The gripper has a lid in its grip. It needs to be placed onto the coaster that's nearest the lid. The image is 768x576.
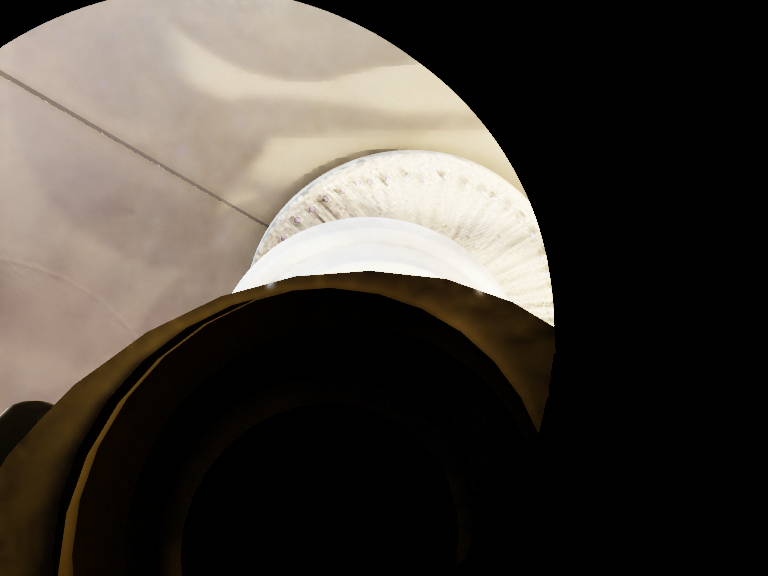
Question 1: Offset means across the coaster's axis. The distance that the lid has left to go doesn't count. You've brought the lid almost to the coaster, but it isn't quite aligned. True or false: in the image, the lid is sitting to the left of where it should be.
True
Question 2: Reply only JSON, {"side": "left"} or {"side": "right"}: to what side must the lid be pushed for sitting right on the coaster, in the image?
{"side": "right"}
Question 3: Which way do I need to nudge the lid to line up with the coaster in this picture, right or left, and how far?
Right, 16 mm
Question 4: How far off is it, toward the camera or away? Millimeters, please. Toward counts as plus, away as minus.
-4 mm
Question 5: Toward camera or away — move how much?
4 mm toward the camera.
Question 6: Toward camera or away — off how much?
4 mm away from the camera.
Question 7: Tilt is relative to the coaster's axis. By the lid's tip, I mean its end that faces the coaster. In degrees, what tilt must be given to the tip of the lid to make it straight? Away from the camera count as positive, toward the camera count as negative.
-7.5°
